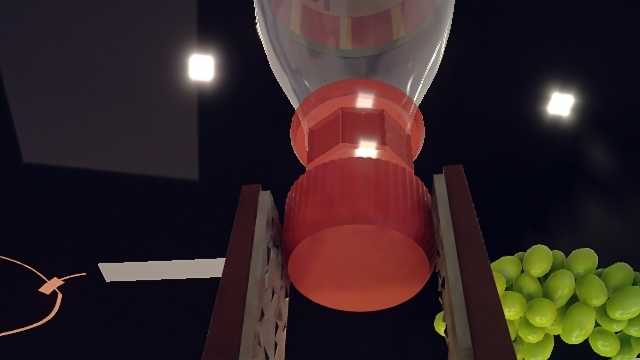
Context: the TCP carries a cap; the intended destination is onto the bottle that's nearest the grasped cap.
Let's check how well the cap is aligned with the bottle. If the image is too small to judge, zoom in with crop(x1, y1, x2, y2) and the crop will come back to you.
crop(250, 30, 510, 290)
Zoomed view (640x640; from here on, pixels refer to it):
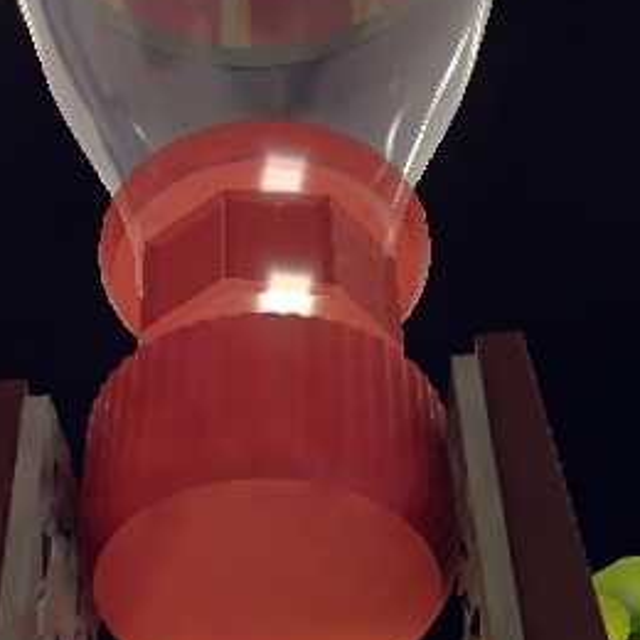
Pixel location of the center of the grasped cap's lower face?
[266, 442]
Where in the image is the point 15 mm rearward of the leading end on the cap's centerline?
[266, 583]
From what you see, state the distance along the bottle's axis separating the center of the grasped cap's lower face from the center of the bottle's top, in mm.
9.8 mm
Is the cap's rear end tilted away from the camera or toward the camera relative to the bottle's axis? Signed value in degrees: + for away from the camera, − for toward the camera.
0
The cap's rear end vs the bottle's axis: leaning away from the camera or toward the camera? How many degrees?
0°
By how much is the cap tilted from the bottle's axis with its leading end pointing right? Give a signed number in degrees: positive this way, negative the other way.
1
